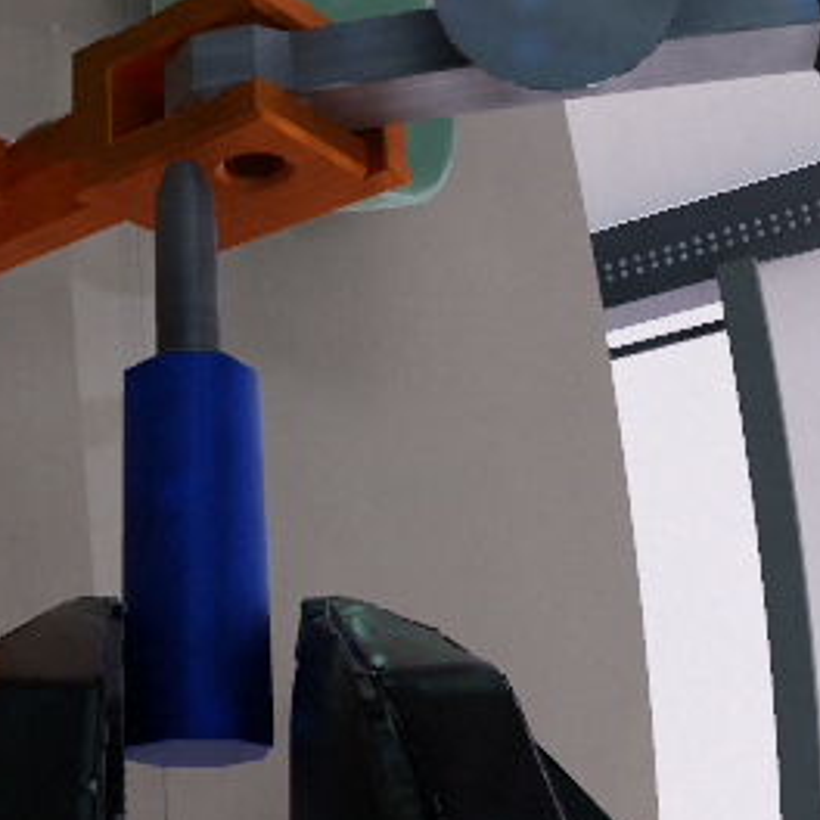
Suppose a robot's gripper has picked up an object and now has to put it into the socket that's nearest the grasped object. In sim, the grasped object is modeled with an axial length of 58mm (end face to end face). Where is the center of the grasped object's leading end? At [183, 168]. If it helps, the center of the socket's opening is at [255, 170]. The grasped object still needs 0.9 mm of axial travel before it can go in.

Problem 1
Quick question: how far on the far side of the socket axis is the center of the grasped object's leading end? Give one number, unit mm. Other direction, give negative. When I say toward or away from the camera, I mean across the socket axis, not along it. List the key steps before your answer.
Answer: Leading end at [183, 168], socket at [255, 170]
Gap along the axis ≈ 0.9 mm
Pushed straight in, it lands at [183, 160]
Its miss has a component of 13.2 px to the near side
Scale that way ≈ 4.31 px/mm
Offset = 13.2 / 4.31 = 3.1 mm
Answer: -3.1

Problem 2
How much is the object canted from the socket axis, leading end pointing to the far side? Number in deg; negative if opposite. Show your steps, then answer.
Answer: If it were straight, the object would be seen about 64° from end-on
It's seen about 52° from end-on
Its tail end leans 64 - 52 = 12° to the near side, so its leading end points to the far side
Answer: 12

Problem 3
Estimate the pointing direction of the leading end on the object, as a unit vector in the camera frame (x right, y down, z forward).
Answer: [0.01, -0.88, 0.48]
